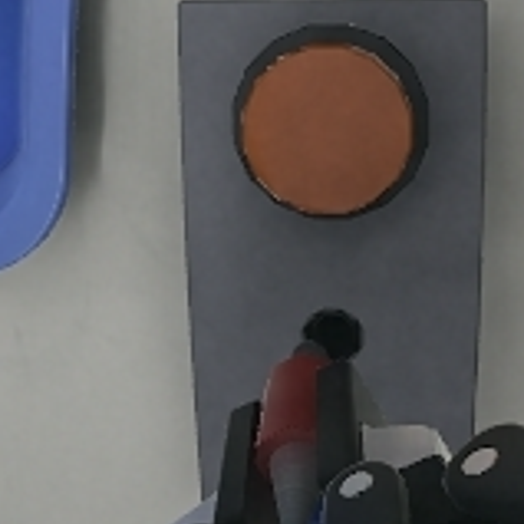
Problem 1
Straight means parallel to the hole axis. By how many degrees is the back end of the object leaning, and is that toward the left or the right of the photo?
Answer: 3°, toward the right.
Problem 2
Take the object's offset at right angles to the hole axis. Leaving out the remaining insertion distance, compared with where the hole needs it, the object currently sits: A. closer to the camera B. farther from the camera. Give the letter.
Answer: A
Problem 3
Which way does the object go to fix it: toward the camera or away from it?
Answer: Away from the camera, 2.3 mm.
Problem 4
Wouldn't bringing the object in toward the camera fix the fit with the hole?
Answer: No
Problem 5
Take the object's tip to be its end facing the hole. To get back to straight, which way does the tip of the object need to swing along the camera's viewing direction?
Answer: Away from the camera
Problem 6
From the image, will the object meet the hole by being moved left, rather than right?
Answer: No
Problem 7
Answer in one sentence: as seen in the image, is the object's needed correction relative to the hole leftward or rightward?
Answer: Its needed correction is rightward.
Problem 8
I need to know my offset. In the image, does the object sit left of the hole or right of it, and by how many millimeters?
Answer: Left of it, 4.6 mm
